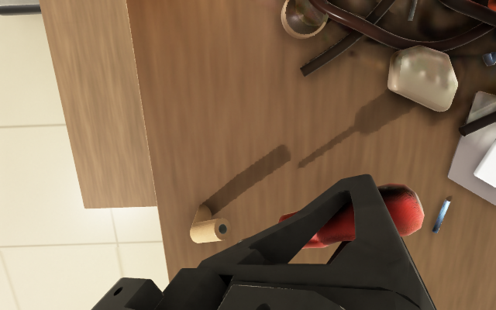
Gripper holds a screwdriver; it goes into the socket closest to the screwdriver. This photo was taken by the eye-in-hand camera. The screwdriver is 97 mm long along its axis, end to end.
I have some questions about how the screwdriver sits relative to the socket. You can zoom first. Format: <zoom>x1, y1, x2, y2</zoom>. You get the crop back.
<zoom>190, 190, 290, 290</zoom>
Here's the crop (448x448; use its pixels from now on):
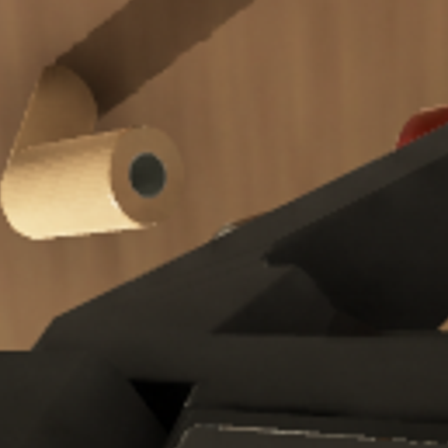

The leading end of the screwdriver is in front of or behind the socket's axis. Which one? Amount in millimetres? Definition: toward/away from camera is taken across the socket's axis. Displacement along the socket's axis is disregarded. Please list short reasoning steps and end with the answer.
Leading end at [212, 245], socket at [147, 175]
Gap along the axis ≈ 0.8 mm
Pushed straight in, it lands at [208, 246]
Its miss has a component of 53.3 px away from the viewer
Scale that way ≈ 5.95 px/mm
Offset = 53.3 / 5.95 = 9.0 mm
Final answer: 9.0 mm behind

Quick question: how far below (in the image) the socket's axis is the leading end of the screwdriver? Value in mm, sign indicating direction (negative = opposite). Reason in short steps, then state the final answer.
Leading end at [212, 245], socket at [147, 175]
Gap along the axis ≈ 0.8 mm
Pushed straight in, it lands at [208, 246]
Its miss has a component of 77.5 px toward the bottom of the picture
Scale that way ≈ 8.08 px/mm
Offset = 77.5 / 8.08 = 9.6 mm
Final answer: 9.6

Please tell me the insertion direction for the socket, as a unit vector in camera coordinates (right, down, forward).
[-0.69, 0.27, 0.67]

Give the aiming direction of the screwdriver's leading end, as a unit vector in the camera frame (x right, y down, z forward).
[-0.76, 0.34, 0.56]

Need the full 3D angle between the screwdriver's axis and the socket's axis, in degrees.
9
